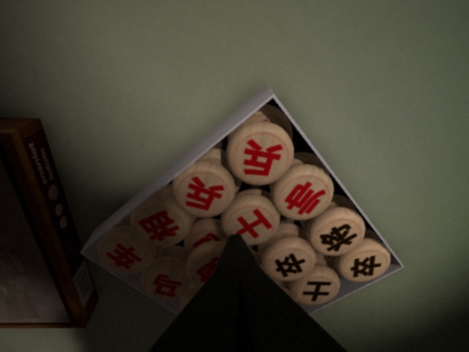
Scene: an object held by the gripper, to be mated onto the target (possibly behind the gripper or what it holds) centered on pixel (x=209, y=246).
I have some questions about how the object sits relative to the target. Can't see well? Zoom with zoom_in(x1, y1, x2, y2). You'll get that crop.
zoom_in(170, 190, 270, 290)
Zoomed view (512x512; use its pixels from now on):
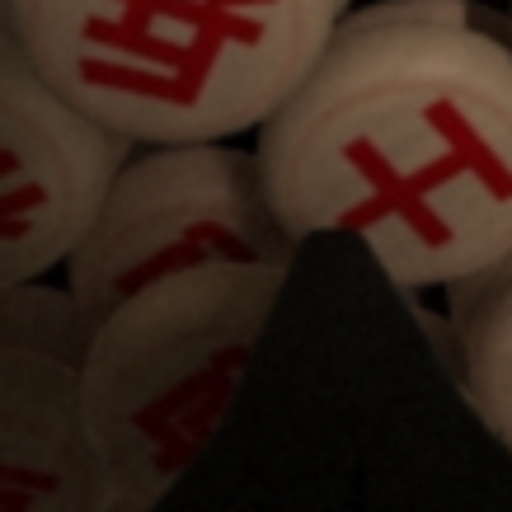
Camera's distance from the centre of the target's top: 14.1 cm

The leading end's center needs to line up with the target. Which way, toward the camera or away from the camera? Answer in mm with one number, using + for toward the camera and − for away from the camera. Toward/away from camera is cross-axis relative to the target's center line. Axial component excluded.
0.2
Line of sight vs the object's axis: 40°
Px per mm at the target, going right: 10.2
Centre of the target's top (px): (201, 293)
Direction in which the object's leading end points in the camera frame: [-0.01, -0.38, 0.93]

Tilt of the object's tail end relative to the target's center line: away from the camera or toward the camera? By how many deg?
Toward, 7°

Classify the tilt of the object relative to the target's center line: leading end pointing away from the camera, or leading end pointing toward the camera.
Away
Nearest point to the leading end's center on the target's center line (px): (196, 364)
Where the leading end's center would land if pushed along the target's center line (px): (238, 296)
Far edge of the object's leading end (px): (227, 474)
